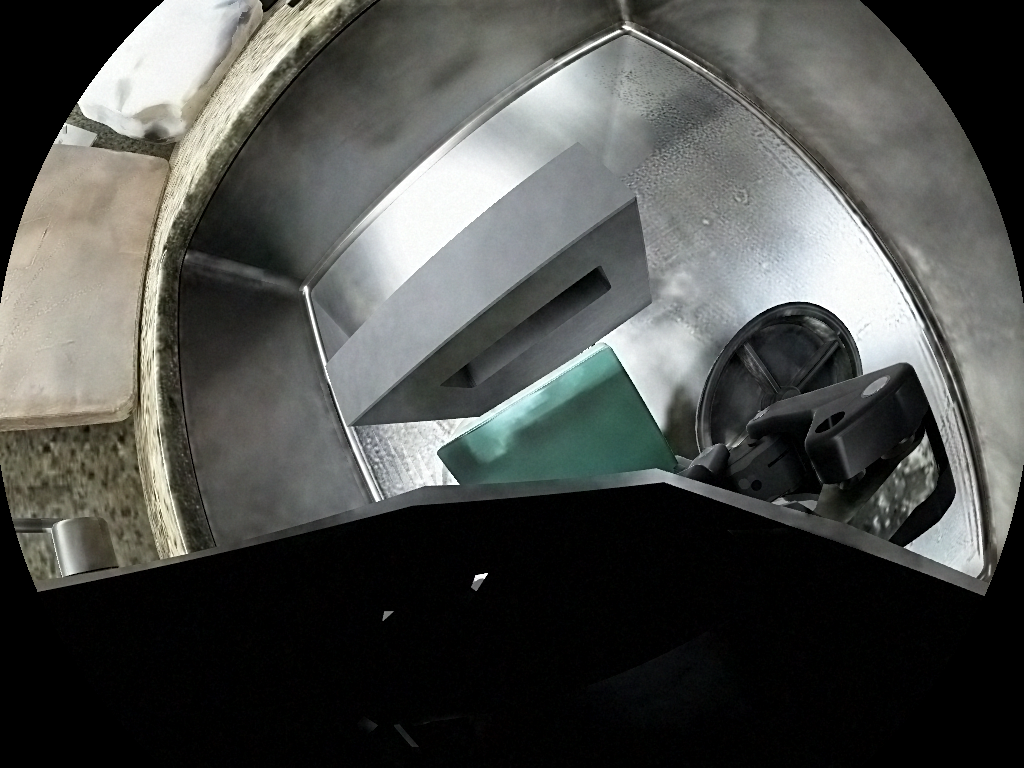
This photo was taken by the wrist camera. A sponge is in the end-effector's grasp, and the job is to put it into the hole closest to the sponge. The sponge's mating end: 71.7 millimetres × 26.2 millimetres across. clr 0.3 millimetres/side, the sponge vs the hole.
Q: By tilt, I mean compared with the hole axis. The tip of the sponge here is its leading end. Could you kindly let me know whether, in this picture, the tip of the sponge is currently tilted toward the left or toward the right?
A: The tip is tilted toward the left.

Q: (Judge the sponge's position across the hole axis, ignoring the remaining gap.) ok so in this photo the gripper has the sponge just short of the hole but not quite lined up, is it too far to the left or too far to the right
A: too far to the left

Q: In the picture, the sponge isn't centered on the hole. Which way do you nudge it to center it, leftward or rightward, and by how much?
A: Rightward, 14 mm

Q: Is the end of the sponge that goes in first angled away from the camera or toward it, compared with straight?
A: toward

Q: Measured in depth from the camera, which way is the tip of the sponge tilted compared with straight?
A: Toward the camera

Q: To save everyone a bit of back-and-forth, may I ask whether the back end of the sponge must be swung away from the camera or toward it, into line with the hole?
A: Toward
